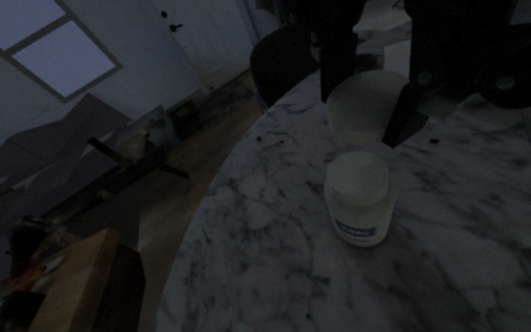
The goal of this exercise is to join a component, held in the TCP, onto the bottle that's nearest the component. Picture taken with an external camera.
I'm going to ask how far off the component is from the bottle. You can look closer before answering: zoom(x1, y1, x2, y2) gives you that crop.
zoom(240, 60, 430, 250)
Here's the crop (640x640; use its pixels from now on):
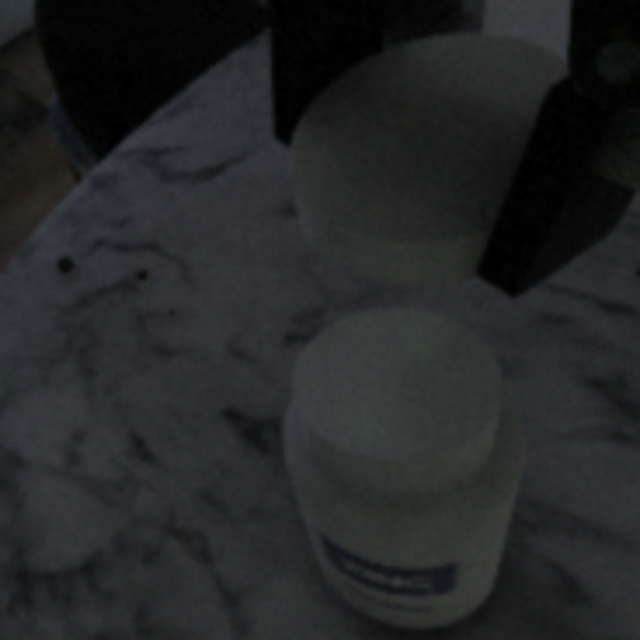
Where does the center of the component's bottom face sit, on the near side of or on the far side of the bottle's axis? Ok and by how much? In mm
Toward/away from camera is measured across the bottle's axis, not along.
21.4 mm to the far side
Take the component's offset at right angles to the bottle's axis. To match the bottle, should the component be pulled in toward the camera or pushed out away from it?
Pulled in
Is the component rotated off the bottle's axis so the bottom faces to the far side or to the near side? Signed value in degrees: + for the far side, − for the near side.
+13
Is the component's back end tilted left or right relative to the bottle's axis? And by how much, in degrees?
1 degree right
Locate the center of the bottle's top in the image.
x=390, y=376
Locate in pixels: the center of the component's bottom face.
x=425, y=181
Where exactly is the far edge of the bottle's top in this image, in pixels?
x=389, y=306
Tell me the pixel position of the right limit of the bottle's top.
x=502, y=376
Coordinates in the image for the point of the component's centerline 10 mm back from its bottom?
x=427, y=144
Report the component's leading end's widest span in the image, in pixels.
285
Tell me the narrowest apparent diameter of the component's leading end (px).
197
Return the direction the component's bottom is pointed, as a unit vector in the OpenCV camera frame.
[0.42, 0.42, 0.81]
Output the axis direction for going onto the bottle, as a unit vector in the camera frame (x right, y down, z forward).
[0.38, 0.61, 0.70]
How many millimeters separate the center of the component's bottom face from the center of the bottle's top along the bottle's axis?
34.1 mm
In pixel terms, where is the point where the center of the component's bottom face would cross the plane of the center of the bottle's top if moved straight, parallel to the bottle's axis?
x=425, y=301
